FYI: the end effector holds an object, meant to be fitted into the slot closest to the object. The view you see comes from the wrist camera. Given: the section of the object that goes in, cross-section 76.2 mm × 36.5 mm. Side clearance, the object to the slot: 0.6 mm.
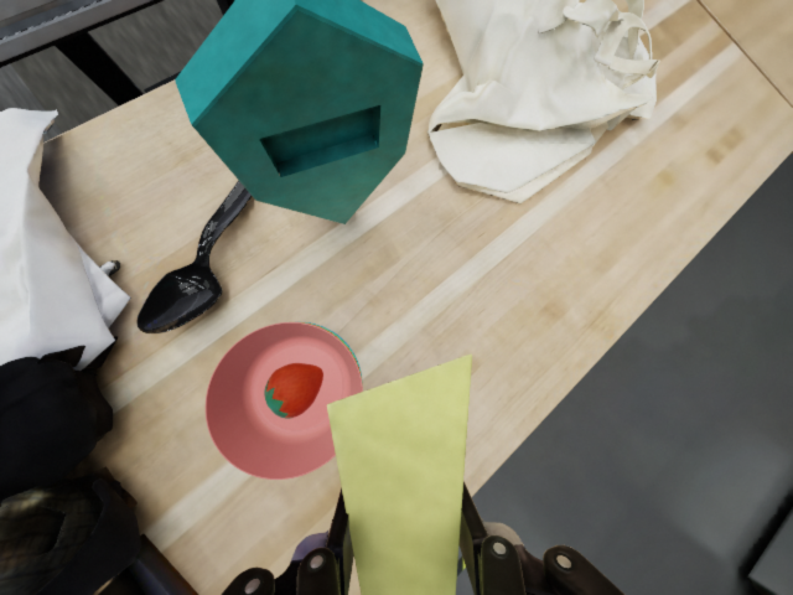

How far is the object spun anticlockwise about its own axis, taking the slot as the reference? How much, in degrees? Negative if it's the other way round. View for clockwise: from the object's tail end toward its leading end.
+2
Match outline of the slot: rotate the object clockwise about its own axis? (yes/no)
yes
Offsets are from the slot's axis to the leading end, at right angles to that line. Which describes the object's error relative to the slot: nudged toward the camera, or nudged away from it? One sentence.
It's nudged toward the camera.
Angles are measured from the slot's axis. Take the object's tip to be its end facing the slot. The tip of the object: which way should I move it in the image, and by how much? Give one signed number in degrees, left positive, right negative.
4°
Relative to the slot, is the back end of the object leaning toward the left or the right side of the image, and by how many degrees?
Toward the left side, 4 degrees
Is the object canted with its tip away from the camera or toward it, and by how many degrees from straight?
Tip away from the camera, 14°
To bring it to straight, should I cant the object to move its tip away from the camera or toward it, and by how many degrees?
Tip toward the camera, 14°
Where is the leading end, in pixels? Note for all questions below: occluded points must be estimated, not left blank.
(400, 379)
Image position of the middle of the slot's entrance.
(327, 143)
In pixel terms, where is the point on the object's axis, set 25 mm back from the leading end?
(416, 426)
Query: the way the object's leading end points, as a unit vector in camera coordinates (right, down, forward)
[-0.32, -0.89, 0.32]
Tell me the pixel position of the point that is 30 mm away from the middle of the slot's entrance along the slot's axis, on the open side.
(343, 182)
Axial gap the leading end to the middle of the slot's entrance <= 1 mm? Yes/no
no
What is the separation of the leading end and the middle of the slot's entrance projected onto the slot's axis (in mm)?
160.2
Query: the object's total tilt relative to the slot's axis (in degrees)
14
